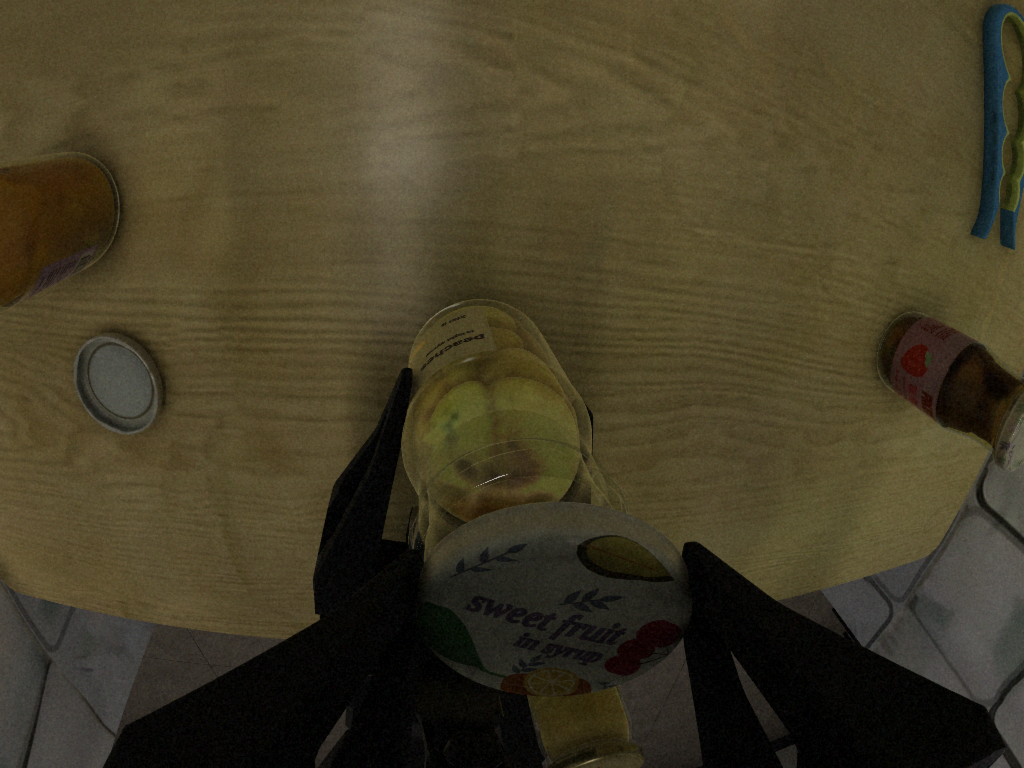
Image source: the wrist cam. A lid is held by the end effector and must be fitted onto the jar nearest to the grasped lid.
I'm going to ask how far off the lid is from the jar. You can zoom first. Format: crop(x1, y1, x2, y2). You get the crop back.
crop(330, 348, 750, 768)
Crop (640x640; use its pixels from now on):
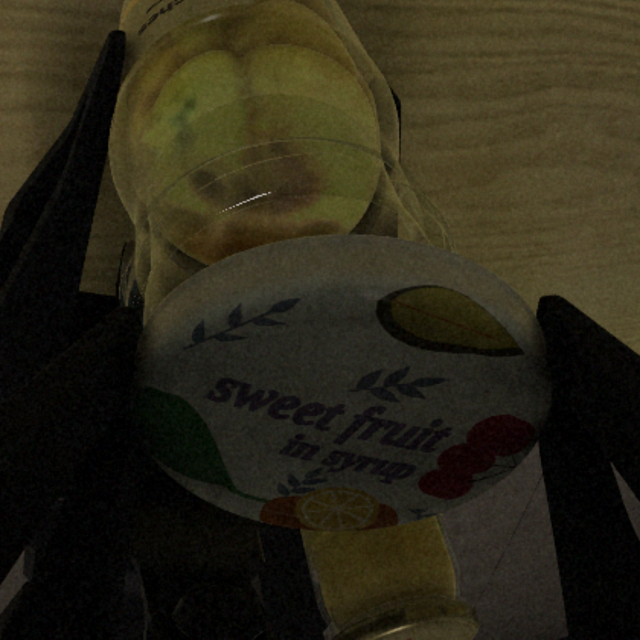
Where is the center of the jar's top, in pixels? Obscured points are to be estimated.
(298, 322)
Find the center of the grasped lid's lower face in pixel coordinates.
(341, 388)
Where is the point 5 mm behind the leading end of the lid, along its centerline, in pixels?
(341, 415)
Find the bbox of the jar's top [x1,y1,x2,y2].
[128, 186, 460, 424]
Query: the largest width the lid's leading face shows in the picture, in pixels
410
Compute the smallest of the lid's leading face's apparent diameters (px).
262
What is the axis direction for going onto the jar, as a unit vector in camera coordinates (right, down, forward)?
[-0.15, -0.43, 0.89]
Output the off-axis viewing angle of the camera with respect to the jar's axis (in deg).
47
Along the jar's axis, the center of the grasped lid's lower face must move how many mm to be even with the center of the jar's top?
15.0 mm
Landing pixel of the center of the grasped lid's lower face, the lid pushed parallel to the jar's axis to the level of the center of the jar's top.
(320, 317)
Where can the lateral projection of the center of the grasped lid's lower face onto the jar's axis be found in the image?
(316, 394)
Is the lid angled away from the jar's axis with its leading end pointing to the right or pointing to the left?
Right
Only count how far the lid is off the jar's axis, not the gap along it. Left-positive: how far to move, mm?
3.6 mm
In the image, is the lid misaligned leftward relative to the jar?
No
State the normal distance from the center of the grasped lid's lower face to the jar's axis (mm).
3.6
